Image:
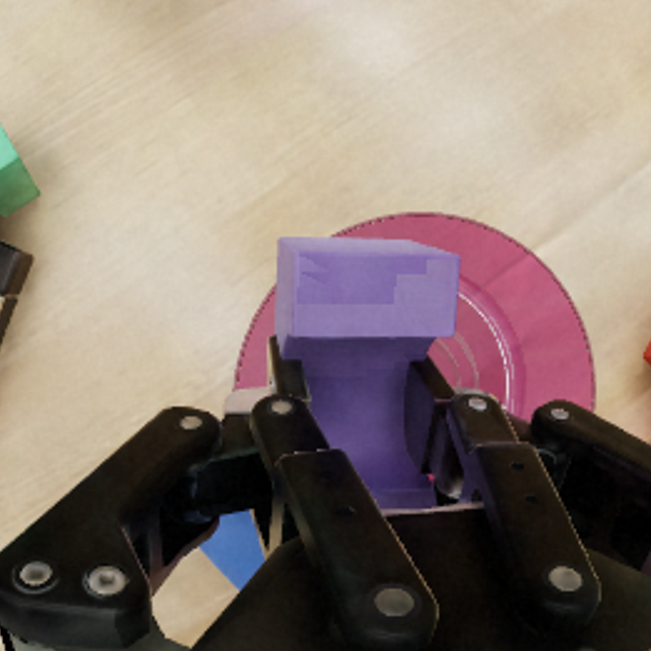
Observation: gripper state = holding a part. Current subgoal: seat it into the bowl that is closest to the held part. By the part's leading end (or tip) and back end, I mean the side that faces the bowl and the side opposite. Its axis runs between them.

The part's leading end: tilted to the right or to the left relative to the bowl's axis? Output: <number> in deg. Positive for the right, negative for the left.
-8
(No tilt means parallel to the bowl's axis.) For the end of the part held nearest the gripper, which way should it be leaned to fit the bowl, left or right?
left
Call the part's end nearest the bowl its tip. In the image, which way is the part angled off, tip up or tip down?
Tip up
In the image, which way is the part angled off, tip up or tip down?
Tip up
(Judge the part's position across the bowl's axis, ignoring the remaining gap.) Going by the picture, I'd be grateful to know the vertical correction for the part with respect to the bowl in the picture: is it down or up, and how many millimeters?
Down, 11.6 mm
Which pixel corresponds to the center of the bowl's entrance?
(425, 403)
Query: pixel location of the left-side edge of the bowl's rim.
(235, 404)
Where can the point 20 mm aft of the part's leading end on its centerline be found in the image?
(352, 392)
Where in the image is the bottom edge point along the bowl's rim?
(417, 579)
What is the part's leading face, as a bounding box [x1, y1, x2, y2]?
[267, 235, 409, 488]
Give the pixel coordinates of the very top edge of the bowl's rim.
(422, 215)
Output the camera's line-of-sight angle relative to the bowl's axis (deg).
14 degrees
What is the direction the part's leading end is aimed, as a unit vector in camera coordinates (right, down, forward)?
[-0.05, -0.14, 0.99]
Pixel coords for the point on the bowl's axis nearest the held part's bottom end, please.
(433, 408)
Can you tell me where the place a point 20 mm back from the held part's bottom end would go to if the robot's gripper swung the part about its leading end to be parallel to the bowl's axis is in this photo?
(342, 374)
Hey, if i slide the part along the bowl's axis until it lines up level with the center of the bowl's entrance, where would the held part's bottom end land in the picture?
(335, 367)
